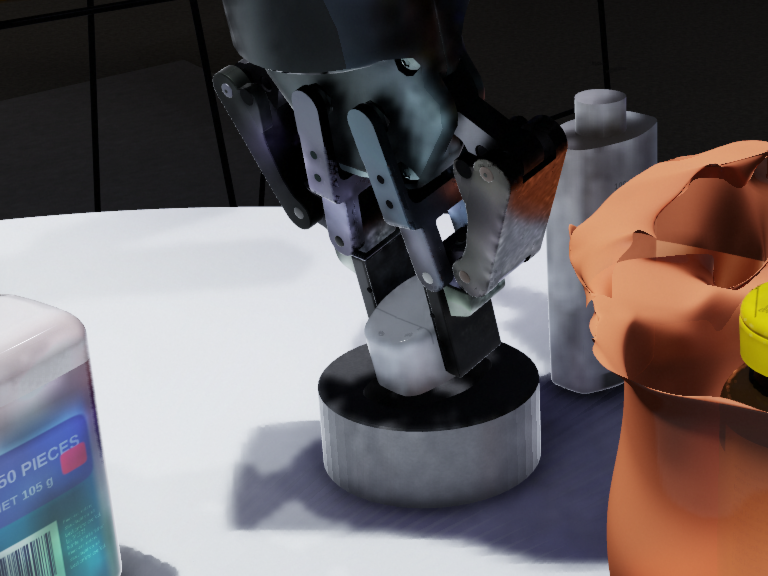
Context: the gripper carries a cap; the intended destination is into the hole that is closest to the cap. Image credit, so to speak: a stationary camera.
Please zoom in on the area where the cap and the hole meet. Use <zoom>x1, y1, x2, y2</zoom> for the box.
<zoom>300, 250, 570, 520</zoom>
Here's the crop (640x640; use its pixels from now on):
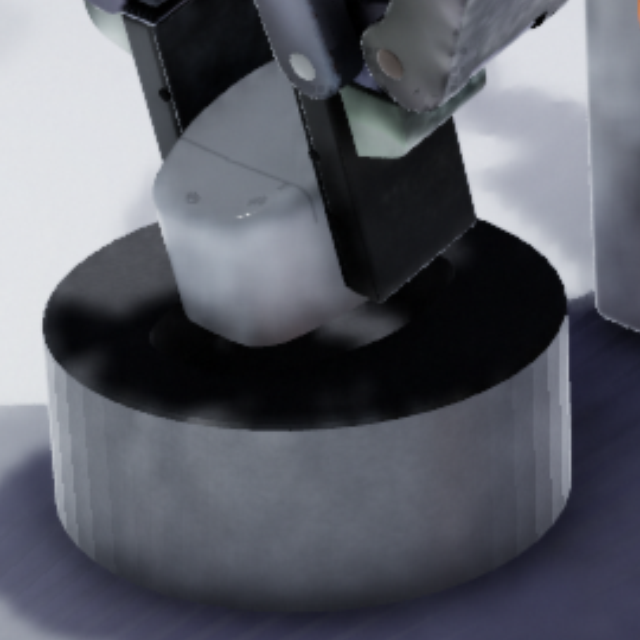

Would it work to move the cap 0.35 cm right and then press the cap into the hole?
Not yet. That move goes the wrong way. Swing the cap's tail end 9° right and 13° farther from the camera, pivoting on its lower end. Move the cap 0.35 cm left. Then push it straight in.

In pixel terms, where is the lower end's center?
(324, 242)

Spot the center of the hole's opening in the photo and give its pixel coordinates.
(303, 303)

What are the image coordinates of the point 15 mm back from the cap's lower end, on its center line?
(303, 162)

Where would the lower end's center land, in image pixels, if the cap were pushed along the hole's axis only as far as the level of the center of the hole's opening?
(327, 299)
